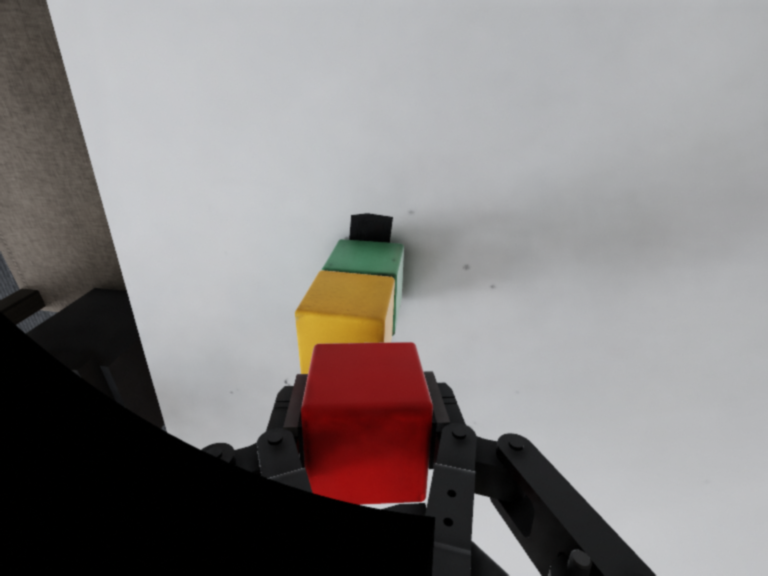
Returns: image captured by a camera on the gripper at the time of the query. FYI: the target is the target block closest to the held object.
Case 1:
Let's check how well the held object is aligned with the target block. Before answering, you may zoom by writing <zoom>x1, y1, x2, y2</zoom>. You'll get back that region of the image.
<zoom>260, 310, 510, 560</zoom>
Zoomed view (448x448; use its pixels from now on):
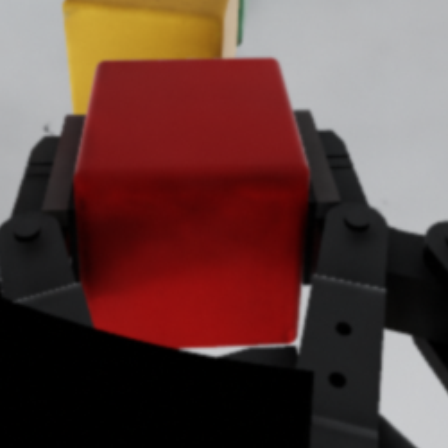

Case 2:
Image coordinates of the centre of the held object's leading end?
(188, 133)

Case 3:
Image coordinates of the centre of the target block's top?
(142, 76)

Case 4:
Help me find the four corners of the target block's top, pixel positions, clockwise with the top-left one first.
(60, 3), (222, 20), (217, 142), (72, 124)

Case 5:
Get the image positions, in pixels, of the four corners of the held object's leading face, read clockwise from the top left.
(96, 57), (278, 54), (270, 202), (104, 207)

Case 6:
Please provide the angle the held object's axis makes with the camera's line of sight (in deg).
35

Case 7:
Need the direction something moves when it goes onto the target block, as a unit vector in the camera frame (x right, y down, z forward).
[0.14, -0.50, 0.85]

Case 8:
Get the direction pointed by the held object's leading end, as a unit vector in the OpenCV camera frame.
[-0.06, -0.36, 0.93]

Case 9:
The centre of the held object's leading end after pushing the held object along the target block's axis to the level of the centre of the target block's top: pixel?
(202, 79)

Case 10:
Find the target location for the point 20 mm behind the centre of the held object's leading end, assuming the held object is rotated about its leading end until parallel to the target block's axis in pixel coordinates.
(173, 192)

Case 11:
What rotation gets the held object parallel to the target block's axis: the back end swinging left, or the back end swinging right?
left

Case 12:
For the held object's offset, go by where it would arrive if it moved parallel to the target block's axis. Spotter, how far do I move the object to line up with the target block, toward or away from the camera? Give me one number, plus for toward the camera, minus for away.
-5.7 mm

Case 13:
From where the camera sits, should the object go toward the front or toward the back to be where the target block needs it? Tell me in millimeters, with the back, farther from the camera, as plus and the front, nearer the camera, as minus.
+5.7 mm

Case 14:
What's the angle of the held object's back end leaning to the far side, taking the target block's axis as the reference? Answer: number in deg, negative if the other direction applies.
-12

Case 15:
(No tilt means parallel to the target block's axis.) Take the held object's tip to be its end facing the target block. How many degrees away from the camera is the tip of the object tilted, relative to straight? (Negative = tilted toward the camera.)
12°

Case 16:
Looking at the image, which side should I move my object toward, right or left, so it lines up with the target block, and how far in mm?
Left, 17.2 mm
